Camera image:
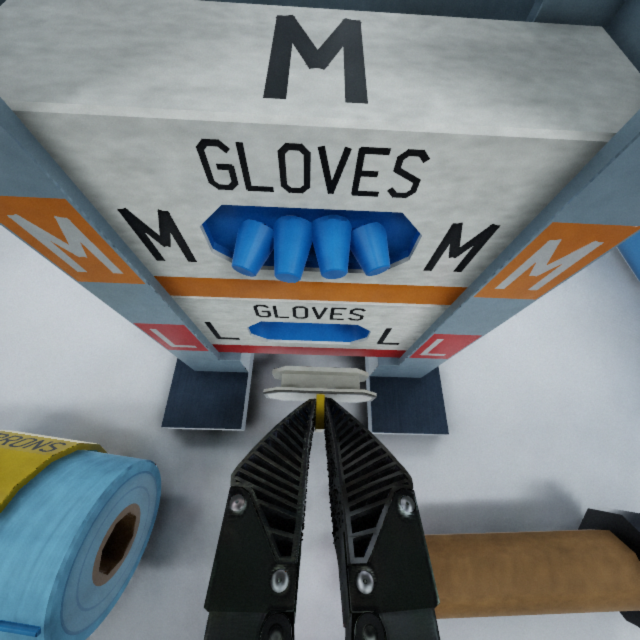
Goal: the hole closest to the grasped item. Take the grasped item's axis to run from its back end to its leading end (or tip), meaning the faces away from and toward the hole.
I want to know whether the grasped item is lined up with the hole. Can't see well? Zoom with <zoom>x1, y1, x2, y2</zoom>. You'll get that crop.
<zoom>200, 260, 450, 510</zoom>
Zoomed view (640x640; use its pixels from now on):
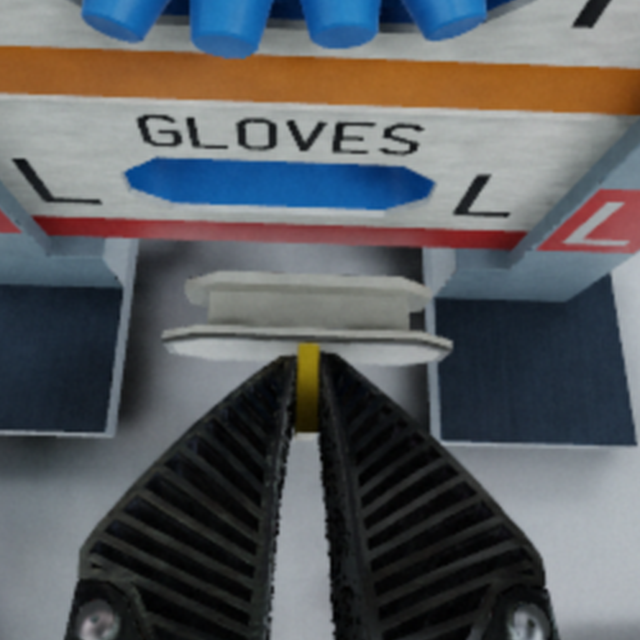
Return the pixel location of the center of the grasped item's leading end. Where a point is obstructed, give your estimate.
(308, 289)
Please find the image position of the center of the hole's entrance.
(279, 189)
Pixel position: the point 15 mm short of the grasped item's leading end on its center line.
(306, 362)
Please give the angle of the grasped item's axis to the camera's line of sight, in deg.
75
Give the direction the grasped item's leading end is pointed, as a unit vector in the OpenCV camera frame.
[0.02, -0.91, 0.42]
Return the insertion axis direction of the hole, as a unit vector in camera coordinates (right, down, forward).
[0.02, -0.91, 0.42]
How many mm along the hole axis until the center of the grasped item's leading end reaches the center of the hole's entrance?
13 mm
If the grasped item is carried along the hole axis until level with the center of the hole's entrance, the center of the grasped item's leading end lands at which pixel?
(309, 230)
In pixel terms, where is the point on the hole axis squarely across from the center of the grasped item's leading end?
(276, 256)
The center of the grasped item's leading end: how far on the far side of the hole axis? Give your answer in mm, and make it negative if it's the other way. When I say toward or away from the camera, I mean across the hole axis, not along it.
23
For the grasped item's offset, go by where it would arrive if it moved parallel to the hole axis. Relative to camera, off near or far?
Far
